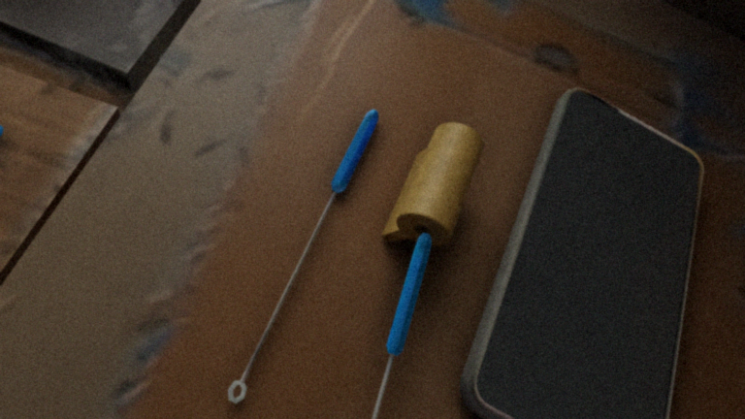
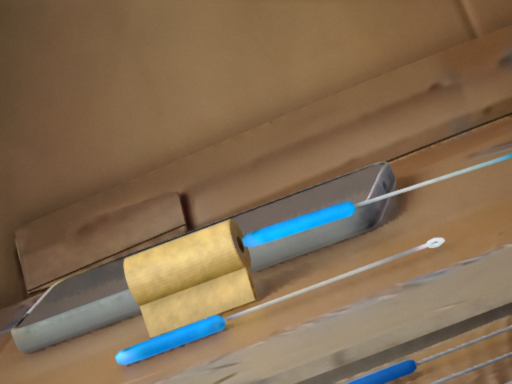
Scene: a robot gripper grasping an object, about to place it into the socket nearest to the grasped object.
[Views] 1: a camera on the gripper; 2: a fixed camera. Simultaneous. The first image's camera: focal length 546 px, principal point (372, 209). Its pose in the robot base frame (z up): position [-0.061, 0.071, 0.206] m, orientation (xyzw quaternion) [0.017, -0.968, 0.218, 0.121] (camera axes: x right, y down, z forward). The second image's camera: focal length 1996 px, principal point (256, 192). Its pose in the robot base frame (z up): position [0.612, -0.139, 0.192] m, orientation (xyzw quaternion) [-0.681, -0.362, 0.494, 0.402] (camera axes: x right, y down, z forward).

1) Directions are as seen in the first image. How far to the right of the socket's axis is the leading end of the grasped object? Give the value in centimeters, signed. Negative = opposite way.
0.19

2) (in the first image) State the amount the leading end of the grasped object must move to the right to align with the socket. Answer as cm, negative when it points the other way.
-0.19

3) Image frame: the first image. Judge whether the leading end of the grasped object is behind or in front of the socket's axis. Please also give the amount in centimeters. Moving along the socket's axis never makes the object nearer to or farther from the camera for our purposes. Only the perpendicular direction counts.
0.04 cm behind

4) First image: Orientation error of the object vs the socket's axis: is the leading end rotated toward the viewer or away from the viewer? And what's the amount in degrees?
5° toward

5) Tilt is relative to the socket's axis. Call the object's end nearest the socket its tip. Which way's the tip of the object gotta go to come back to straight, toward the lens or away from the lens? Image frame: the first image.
Away
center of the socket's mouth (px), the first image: (422, 230)
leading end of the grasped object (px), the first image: (426, 234)
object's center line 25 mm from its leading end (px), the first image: (408, 297)
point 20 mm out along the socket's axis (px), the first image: (404, 277)
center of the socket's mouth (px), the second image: (240, 244)
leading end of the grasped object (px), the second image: (242, 242)
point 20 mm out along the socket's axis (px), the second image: (288, 226)
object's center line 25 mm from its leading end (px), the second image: (304, 222)
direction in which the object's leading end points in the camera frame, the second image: [-0.95, 0.31, 0.10]
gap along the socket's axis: 0.07 cm
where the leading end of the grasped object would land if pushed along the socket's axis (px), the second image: (241, 243)
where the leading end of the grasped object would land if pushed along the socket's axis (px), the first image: (427, 232)
